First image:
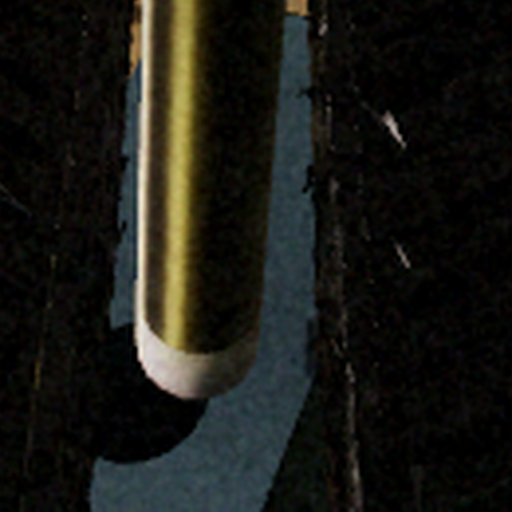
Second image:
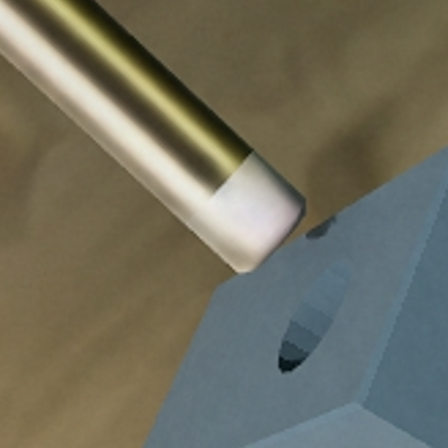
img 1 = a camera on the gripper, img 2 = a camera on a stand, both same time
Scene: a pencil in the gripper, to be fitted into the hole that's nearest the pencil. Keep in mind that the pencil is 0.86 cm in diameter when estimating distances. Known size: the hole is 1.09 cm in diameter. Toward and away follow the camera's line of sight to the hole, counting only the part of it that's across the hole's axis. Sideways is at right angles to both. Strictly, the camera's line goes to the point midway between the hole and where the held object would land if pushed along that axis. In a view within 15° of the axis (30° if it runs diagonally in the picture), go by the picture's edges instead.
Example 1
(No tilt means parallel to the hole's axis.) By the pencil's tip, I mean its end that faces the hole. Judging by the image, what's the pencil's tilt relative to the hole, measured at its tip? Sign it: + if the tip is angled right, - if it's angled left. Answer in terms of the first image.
-12°
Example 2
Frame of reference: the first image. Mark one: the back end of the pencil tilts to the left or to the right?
right
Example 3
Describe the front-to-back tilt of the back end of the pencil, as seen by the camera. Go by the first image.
Leaning toward the camera
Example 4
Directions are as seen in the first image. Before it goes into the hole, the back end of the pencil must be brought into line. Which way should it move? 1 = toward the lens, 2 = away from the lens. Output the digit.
2
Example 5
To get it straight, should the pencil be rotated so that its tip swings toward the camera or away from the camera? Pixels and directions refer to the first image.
Toward the camera
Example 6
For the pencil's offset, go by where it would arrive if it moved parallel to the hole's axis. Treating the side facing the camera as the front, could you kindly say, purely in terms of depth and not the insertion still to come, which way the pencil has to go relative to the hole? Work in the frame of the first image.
Toward the back
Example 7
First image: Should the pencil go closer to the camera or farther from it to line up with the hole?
Farther
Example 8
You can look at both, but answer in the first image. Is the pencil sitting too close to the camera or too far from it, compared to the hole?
Too close
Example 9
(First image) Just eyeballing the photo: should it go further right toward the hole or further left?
It should go further left.
